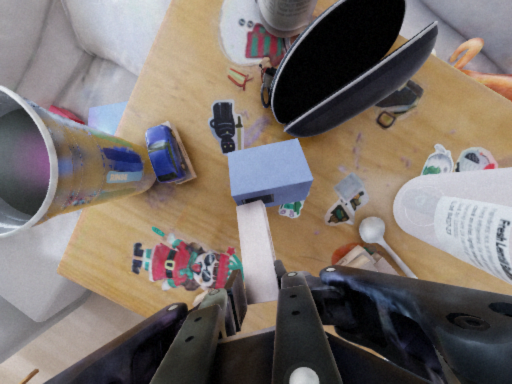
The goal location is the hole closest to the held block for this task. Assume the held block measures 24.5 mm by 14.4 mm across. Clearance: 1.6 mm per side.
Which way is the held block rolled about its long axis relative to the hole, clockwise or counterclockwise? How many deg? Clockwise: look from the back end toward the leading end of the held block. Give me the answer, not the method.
Counterclockwise, 10 deg

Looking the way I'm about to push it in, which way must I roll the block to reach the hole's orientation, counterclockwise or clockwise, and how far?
Clockwise, 10°.

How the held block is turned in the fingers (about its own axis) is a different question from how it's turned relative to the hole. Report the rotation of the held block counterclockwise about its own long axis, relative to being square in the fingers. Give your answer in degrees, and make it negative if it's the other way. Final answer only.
+11

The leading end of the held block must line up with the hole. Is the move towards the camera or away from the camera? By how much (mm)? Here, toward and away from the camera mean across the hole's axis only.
Can't tell exactly from this view: somewhere between 3 mm towards and 7 mm away. I'd look again from closer, or from another side.

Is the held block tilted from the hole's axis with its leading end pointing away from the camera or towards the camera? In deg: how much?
0 deg

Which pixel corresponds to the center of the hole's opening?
[258, 201]

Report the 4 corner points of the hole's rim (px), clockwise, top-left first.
[242, 200], [272, 194], [272, 201], [245, 207]

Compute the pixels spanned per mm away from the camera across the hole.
0.4

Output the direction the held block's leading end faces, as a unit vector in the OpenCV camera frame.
[-0.16, -0.87, 0.47]

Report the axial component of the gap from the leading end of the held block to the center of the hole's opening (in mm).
3 mm

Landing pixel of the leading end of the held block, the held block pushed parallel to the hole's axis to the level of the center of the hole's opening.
[250, 202]

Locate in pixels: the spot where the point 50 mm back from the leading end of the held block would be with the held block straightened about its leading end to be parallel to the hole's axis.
[259, 262]

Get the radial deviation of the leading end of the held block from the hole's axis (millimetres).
8 mm
